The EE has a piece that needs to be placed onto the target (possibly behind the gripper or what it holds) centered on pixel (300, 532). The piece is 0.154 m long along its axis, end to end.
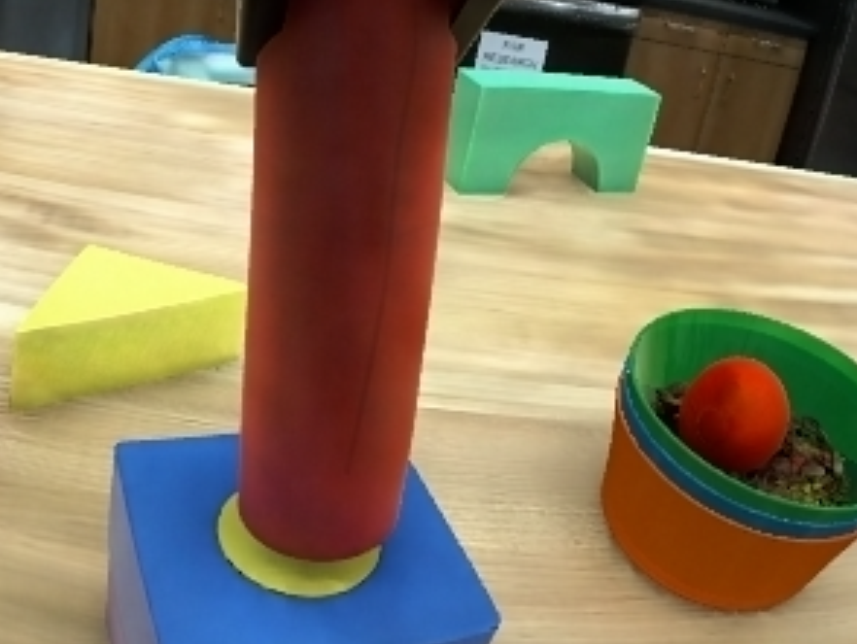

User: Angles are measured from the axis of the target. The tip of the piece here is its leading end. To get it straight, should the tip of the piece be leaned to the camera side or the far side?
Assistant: Lean it 2° to the far side.
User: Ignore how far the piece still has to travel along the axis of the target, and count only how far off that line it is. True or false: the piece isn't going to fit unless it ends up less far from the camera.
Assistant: True
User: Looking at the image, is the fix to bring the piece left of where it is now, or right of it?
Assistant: The fix is to bring it left.
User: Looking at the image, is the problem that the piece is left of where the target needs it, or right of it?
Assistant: It's right of it.
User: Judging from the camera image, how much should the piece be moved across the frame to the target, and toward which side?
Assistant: 2.4 mm toward the left
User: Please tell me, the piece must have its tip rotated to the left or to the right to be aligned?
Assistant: To the left.
